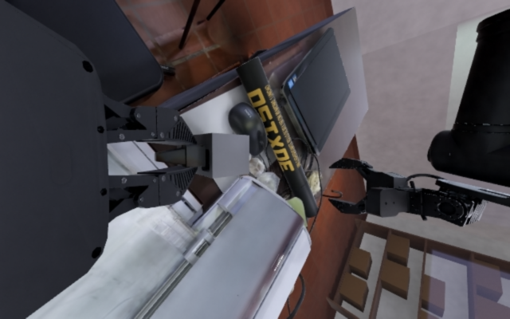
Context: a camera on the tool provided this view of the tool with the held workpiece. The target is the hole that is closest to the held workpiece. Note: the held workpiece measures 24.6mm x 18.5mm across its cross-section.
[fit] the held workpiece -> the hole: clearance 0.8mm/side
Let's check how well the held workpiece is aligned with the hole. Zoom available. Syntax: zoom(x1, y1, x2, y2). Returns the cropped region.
zoom(130, 100, 230, 200)
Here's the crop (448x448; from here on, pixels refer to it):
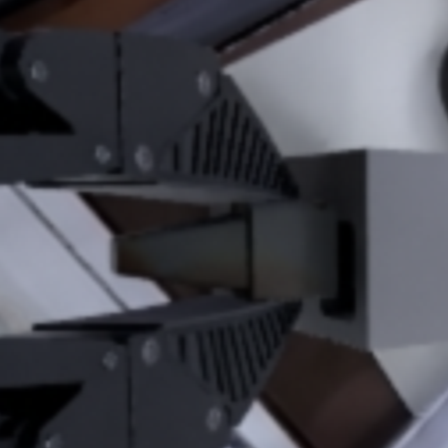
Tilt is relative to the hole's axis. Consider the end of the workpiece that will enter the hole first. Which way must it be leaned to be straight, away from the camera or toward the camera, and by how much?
Away from the camera, 4°
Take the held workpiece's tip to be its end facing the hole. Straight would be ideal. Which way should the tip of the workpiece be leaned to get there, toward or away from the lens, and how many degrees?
Away from the lens, 4°
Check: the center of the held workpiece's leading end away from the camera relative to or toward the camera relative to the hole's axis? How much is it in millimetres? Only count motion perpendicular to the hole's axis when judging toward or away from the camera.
4 mm away
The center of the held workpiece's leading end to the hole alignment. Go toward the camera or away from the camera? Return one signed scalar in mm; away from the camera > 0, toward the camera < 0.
-4
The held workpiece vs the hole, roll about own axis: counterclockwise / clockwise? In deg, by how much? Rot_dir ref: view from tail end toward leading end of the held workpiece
2 degrees clockwise
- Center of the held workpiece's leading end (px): [323, 248]
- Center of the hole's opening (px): [336, 270]
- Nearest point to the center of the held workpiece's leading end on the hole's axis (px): [330, 270]
